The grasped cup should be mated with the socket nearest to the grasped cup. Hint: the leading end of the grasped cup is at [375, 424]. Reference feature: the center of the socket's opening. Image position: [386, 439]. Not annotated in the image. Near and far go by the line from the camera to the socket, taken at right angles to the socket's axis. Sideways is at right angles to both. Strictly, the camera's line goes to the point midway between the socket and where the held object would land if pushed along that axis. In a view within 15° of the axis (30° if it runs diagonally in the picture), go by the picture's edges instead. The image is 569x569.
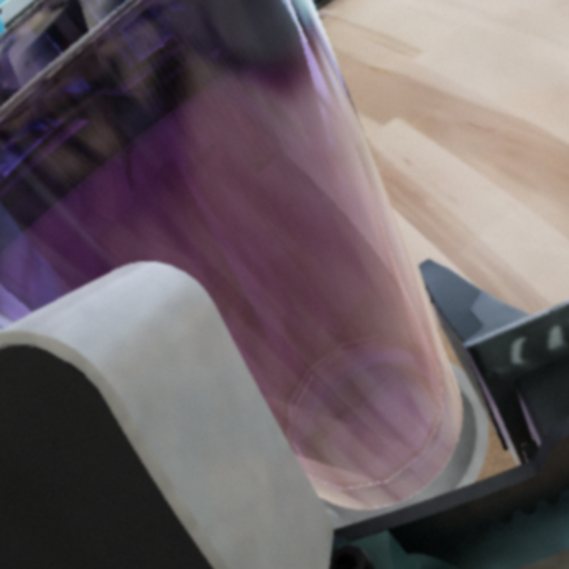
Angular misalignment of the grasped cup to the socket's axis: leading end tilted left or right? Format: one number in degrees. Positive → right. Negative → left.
0.0
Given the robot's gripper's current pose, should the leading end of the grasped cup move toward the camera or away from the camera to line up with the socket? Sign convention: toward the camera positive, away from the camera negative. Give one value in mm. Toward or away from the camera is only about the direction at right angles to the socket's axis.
+3
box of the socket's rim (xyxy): [304, 359, 476, 527]
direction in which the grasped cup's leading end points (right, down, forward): [0.42, 0.59, 0.68]
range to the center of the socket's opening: 20.2 cm
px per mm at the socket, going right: 2.9
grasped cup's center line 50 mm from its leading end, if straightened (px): [310, 353]
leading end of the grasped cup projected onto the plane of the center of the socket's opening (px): [382, 431]
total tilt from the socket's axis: 0.3°
